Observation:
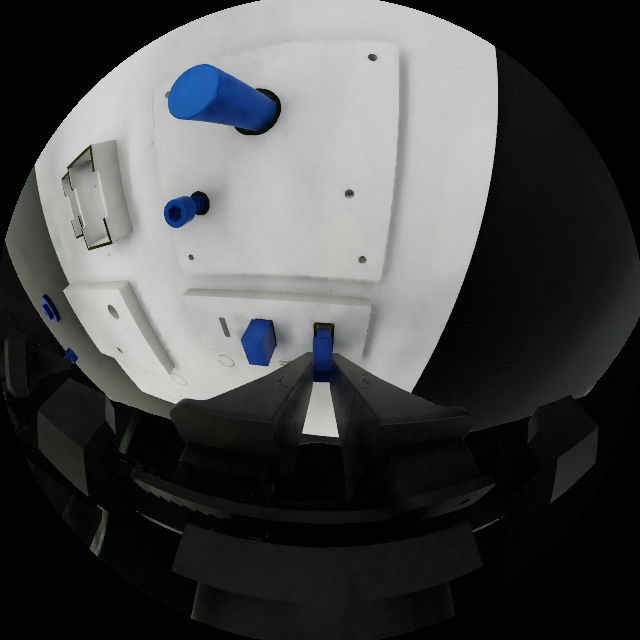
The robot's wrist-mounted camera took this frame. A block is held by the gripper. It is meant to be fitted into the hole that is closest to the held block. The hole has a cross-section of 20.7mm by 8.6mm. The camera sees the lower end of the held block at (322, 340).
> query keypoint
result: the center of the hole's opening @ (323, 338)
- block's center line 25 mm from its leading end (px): (321, 374)
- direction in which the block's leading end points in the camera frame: [0.02, -0.61, 0.79]
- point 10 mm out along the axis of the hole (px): (321, 350)
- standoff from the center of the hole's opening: 2.3 mm
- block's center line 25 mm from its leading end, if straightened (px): (317, 375)
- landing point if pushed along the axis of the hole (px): (323, 337)

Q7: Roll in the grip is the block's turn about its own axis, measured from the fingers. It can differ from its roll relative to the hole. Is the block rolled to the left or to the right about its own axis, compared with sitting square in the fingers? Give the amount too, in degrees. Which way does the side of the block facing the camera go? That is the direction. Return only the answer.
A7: left, 1 degree

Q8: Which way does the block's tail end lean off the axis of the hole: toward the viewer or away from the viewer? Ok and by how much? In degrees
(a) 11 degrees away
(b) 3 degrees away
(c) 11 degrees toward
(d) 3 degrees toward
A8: d

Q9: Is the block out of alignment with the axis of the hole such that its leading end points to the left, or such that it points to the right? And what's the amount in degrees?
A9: left, 5 degrees

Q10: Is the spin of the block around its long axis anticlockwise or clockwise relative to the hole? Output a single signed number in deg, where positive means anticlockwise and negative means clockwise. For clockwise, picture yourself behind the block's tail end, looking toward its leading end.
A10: 0
